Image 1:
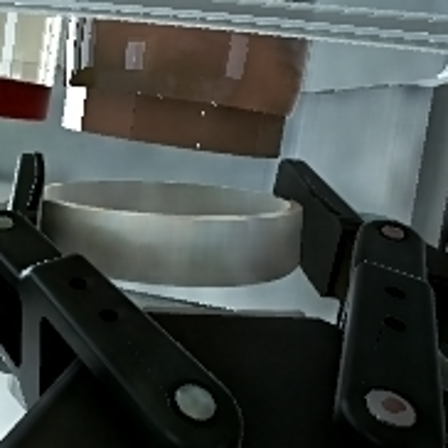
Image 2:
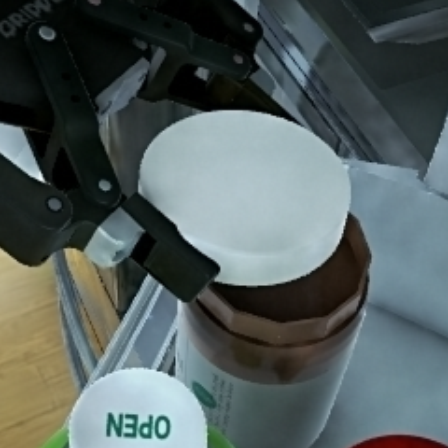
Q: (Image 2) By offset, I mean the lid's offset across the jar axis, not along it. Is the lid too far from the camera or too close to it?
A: Too far from the camera, by 3.9 mm.
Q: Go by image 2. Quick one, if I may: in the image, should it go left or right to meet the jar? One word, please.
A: right
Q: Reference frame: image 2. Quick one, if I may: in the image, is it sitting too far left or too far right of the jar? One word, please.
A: left
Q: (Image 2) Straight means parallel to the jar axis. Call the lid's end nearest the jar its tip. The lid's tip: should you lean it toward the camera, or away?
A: away
